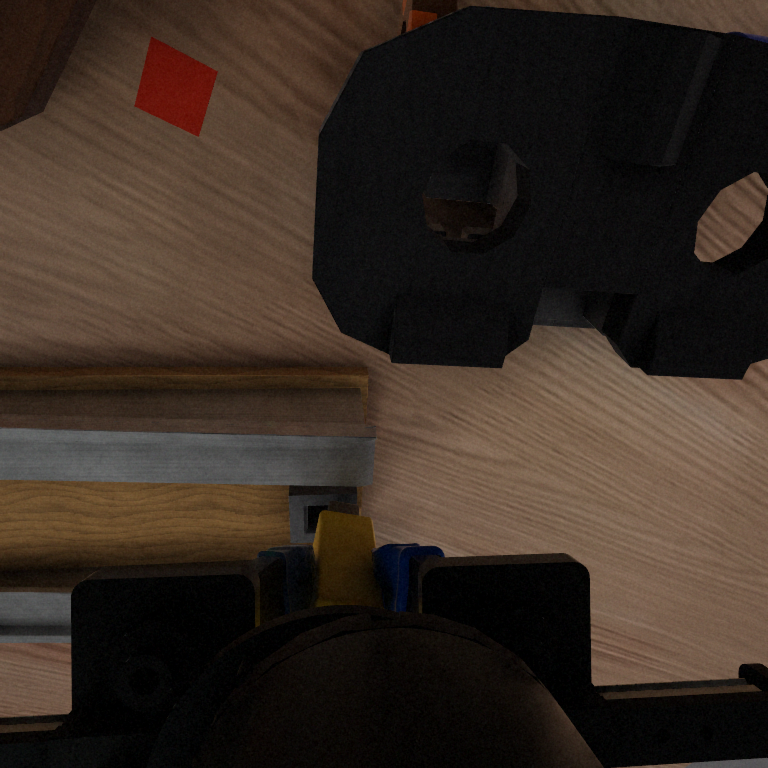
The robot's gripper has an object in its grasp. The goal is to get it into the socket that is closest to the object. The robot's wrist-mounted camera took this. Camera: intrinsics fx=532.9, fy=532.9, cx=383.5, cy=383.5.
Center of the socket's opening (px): [323, 519]
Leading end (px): [341, 513]
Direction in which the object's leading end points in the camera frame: [-0.09, -0.23, 0.97]
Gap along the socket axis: 4.3 mm
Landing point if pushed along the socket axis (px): [340, 505]
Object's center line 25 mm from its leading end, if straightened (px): [343, 562]
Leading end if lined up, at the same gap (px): [323, 526]
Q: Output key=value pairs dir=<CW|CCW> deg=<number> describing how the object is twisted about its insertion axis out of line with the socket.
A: dir=CW deg=11
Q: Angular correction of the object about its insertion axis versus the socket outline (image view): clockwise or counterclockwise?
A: counterclockwise
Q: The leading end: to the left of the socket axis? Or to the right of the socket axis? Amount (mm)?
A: Right, 7.5 mm
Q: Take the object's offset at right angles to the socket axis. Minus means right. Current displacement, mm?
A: -7.5 mm
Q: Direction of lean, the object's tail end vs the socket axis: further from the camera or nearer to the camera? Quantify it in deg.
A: Nearer, 18°
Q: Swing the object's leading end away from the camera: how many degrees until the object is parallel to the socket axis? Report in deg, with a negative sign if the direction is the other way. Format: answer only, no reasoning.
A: -18
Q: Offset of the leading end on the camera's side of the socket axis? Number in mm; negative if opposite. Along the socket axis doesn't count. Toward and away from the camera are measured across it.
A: 7.4
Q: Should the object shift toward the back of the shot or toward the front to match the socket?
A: Toward the back
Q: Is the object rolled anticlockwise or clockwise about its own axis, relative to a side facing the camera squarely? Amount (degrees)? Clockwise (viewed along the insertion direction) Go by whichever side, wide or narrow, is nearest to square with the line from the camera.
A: Clockwise, 13°
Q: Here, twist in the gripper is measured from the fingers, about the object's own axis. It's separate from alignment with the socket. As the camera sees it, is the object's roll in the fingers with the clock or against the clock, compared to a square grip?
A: with the clock
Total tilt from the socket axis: 18°
